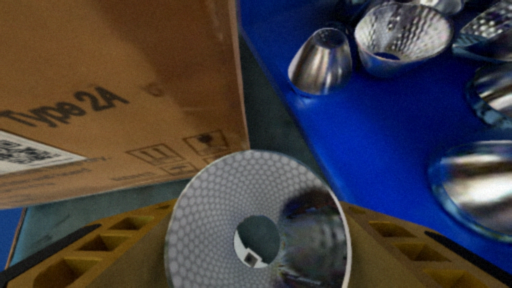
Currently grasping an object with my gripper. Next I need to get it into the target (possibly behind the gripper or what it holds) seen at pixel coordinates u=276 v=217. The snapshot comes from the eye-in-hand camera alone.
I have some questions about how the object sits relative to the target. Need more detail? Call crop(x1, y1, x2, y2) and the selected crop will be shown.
crop(190, 98, 380, 288)
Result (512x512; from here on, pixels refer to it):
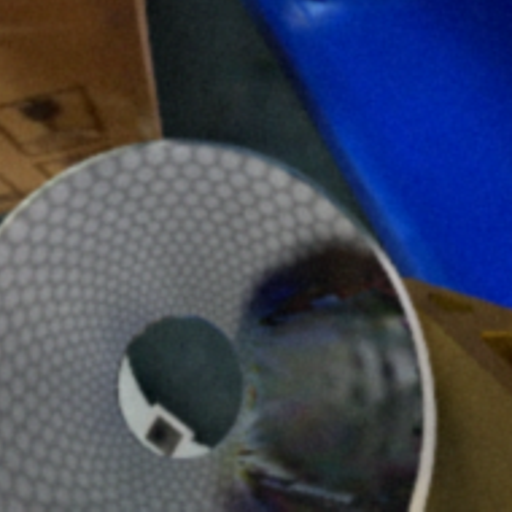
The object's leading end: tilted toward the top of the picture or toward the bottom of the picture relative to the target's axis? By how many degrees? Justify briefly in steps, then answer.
Leading end at [180, 382]
30 mm back along its center line: [181, 358]
If it were straight, that would be at [170, 391]
The difference has a component of 32.7 px toward the top of the picture
At about 6.29 px/mm, that's 32.7 / 6.29 = 5.2 mm
Its rear end leans asin(5.2 / 30) = 10° that way, so its leading end points toward the bottom of the picture
Answer: down, 10°
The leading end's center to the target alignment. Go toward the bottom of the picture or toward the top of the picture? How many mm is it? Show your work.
Leading end at [180, 382], target at [233, 321]
Gap along the axis ≈ 38.3 mm
Pushed straight in, it lands at [188, 375]
Its miss has a component of 54.2 px toward the bottom of the picture
Scale that way ≈ 3.57 px/mm
Offset = 54.2 / 3.57 = 15.2 mm
Answer: up, 15.2 mm
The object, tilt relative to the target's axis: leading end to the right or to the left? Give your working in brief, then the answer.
Leading end at [180, 382]
30 mm back along its center line: [181, 358]
If it were straight, that would be at [170, 391]
The difference has a component of 10.7 px to the right
At about 5.58 px/mm, that's 10.7 / 5.58 = 1.9 mm
Its rear end leans asin(1.9 / 30) = 4° that way, so its leading end points to the left
Answer: left
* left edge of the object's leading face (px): [109, 381]
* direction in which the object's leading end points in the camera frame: [0.00, 0.58, 0.82]
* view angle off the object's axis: 7°
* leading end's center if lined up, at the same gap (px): [239, 312]
